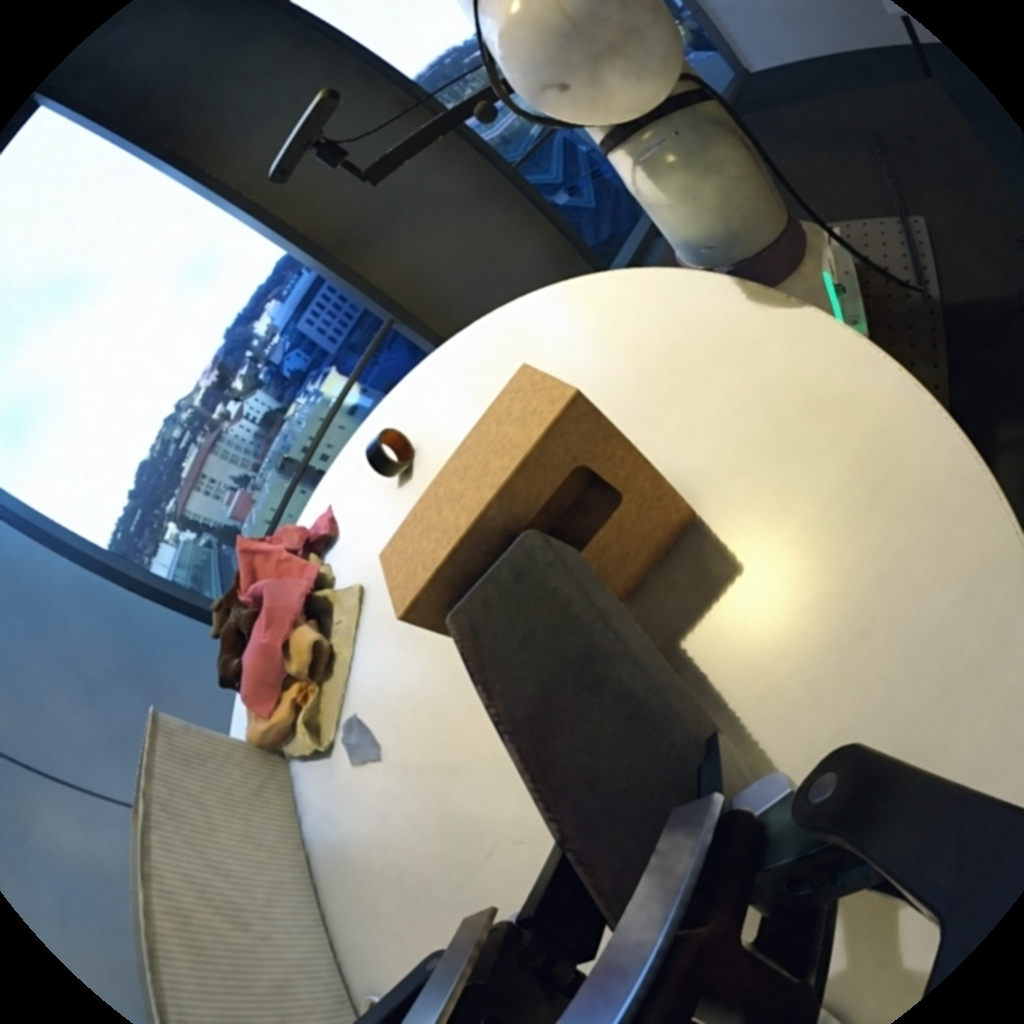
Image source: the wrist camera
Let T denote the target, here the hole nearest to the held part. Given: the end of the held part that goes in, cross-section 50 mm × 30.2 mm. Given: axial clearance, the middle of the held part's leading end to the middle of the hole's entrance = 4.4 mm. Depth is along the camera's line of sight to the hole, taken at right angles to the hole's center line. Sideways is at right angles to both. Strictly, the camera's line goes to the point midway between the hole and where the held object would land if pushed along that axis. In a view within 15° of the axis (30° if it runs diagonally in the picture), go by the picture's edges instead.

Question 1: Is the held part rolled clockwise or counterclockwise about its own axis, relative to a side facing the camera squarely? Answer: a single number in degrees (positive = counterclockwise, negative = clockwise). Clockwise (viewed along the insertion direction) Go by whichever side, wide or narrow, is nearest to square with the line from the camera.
26.8
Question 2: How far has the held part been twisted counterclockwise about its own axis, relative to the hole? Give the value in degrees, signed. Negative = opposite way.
1.6
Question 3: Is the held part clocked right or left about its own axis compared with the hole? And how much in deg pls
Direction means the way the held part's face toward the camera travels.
1.6 deg left
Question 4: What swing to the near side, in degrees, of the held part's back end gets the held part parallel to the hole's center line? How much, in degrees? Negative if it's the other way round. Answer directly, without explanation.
7.2
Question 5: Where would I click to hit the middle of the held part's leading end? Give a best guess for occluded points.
[507, 582]
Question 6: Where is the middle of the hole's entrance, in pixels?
[561, 531]
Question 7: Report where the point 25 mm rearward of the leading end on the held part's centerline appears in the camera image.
[539, 633]
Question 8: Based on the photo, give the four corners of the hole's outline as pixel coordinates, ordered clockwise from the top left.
[580, 457], [626, 497], [545, 594], [490, 568]
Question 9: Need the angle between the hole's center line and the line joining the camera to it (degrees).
44.8
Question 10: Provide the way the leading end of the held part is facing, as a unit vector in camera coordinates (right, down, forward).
[-0.42, -0.58, 0.70]
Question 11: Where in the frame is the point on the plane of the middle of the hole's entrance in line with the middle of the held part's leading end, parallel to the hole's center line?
[503, 574]
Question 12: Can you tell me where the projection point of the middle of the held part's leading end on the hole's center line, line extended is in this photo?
[567, 538]
